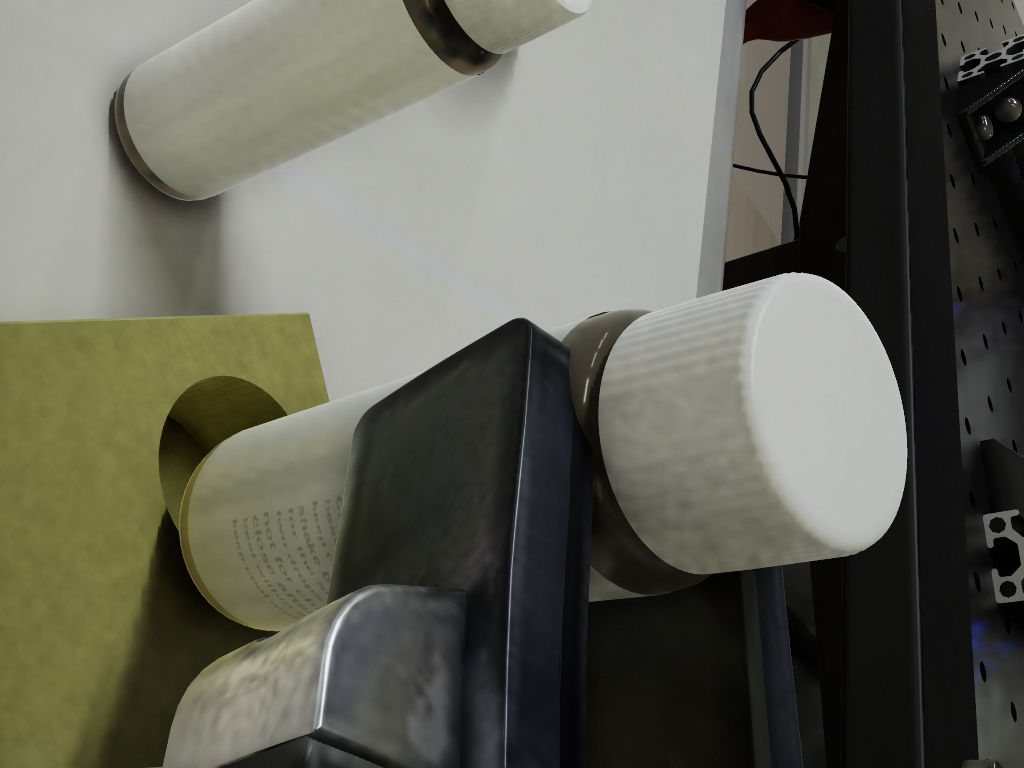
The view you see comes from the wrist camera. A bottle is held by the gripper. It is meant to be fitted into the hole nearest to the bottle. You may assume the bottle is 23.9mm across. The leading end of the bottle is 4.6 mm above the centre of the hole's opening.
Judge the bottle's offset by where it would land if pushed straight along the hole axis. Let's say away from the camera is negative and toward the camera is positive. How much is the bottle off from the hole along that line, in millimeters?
+3 mm
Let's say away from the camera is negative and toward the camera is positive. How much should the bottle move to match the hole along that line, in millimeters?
-3 mm
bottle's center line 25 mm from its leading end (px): (393, 502)
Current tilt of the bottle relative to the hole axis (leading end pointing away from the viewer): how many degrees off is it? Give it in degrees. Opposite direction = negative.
13.3
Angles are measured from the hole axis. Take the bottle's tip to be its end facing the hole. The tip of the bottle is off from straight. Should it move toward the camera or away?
toward
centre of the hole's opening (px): (240, 474)
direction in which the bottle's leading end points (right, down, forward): [-0.68, 0.20, 0.71]
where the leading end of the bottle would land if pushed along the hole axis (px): (237, 536)
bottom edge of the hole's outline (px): (264, 573)
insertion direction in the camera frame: [-0.82, 0.23, 0.53]
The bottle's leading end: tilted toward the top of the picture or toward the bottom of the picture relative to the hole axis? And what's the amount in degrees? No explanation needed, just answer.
0.3 degrees up
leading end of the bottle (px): (264, 529)
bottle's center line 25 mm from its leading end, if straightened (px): (430, 490)
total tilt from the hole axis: 13.3 degrees
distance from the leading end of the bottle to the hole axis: 8 mm
